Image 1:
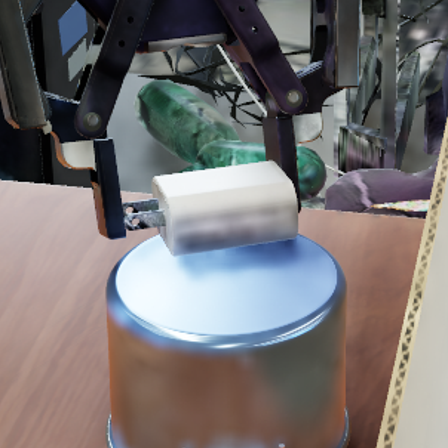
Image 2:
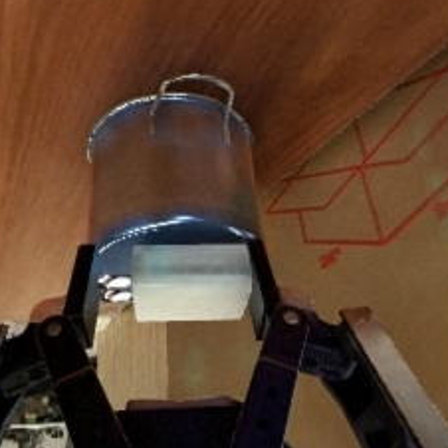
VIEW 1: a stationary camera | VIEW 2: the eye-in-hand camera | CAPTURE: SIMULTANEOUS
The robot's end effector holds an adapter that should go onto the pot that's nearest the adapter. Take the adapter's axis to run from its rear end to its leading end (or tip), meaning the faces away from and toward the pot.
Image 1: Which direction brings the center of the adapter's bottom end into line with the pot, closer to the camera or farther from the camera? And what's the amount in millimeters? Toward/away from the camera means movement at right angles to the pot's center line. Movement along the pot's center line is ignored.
closer, 19.4 mm
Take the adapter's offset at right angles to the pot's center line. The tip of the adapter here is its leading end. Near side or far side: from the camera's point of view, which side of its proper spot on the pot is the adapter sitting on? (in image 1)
Far side
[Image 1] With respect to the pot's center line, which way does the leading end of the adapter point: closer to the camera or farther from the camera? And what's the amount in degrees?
closer, 7°
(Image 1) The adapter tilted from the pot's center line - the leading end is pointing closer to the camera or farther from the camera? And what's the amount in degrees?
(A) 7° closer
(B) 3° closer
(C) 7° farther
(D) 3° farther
A
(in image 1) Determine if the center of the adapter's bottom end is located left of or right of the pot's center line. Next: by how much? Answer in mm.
left, 0.7 mm
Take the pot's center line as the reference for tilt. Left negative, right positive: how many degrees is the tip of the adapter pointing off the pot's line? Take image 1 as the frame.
3°
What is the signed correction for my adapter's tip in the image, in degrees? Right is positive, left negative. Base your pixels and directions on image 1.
-3°
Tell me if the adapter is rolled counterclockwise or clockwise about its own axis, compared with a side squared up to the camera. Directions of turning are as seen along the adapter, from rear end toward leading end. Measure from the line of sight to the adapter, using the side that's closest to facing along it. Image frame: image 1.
counterclockwise
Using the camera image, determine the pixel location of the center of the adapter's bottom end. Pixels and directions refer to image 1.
[226, 236]
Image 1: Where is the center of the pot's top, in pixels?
[228, 274]
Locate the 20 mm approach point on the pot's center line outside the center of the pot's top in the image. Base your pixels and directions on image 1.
[228, 226]
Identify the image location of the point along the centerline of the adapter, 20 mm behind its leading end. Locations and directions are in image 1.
[222, 186]
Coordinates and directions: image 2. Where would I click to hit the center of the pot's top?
[178, 266]
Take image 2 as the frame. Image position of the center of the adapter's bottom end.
[188, 261]
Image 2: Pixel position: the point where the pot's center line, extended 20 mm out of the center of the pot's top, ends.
[180, 305]
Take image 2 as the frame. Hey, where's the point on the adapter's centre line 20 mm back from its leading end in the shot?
[190, 301]
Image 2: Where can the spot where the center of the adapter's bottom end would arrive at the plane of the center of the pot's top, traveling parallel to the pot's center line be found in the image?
[187, 250]
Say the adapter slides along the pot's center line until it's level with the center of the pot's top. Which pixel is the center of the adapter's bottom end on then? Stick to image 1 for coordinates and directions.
[226, 248]
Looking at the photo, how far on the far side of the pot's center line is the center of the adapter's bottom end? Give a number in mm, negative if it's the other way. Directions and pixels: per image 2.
-18.8
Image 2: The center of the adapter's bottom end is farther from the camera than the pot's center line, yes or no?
no
